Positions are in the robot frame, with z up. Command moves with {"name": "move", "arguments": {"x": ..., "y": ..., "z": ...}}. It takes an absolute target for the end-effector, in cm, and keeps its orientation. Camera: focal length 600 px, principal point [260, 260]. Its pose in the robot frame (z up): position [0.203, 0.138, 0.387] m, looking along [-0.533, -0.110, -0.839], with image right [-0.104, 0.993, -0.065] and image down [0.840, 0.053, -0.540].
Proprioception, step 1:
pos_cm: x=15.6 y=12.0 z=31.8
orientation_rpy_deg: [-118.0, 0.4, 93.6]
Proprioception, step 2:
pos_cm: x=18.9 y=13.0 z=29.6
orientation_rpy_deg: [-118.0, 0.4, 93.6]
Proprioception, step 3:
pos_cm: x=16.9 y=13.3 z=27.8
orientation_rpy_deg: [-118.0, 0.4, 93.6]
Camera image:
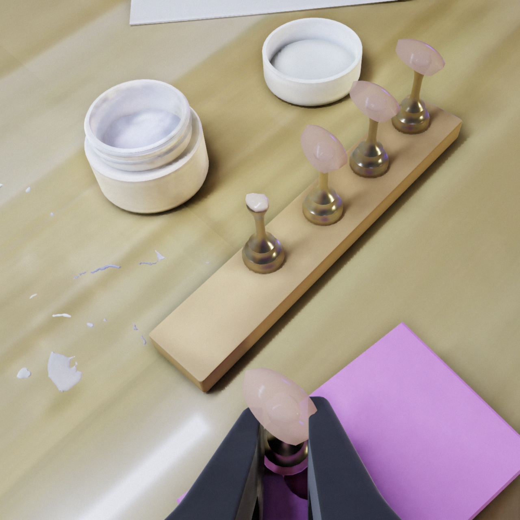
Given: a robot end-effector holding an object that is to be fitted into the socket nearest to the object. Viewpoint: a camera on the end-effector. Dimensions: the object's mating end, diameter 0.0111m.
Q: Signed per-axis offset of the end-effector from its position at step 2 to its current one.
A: x=-2.0 y=0.3 z=-1.8
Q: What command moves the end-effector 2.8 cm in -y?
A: {"name": "move", "arguments": {"x": 16.9, "y": 10.5, "z": 27.8}}
